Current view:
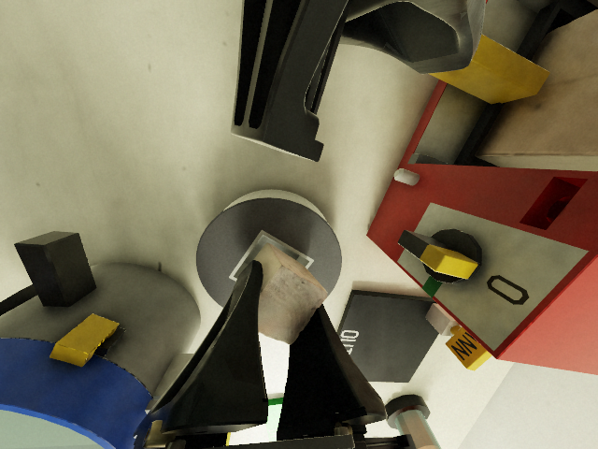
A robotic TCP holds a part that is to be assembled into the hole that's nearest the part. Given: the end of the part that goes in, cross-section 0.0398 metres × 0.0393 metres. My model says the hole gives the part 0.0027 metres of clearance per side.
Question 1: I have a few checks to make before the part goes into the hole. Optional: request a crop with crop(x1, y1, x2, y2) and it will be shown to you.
crop(220, 200, 360, 340)
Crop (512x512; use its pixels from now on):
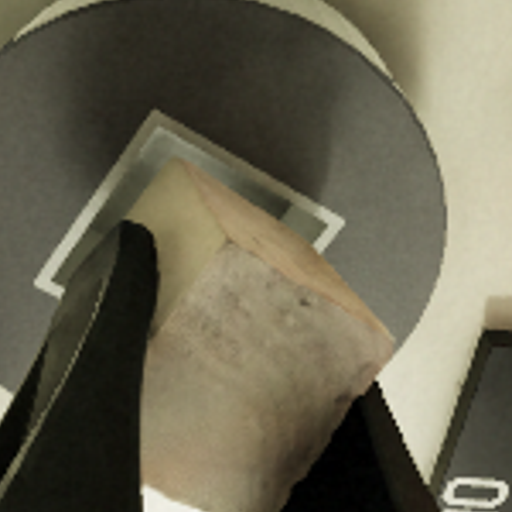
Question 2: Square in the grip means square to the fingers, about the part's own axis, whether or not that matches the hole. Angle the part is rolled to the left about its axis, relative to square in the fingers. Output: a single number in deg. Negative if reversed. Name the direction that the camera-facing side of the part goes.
-6
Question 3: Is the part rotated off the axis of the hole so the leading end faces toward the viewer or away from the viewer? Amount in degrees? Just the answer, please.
away, 10°
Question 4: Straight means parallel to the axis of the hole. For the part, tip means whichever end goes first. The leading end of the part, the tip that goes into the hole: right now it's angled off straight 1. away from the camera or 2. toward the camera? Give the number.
1
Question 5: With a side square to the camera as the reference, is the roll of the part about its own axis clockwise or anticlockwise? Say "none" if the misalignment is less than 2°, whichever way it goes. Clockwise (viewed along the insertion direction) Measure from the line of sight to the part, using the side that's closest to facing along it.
anticlockwise
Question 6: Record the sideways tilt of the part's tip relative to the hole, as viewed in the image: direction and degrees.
Left, 15°
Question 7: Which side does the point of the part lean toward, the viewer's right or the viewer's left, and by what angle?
The viewer's left, 15°
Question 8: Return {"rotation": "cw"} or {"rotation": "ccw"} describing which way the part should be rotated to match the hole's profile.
{"rotation": "ccw"}
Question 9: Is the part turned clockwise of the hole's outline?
Yes.
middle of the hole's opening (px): (190, 252)
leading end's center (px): (188, 274)
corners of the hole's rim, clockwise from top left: (155, 123), (330, 224), (220, 362), (49, 281)
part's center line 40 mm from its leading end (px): (243, 397)
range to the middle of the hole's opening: 15.0 cm
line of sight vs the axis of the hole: 35°
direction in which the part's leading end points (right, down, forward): [-0.36, -0.21, 0.91]
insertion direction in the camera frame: [-0.08, -0.35, 0.93]
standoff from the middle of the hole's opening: 8.0 mm
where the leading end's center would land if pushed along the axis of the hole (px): (190, 252)
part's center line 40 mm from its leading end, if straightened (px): (169, 436)
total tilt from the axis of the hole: 18°
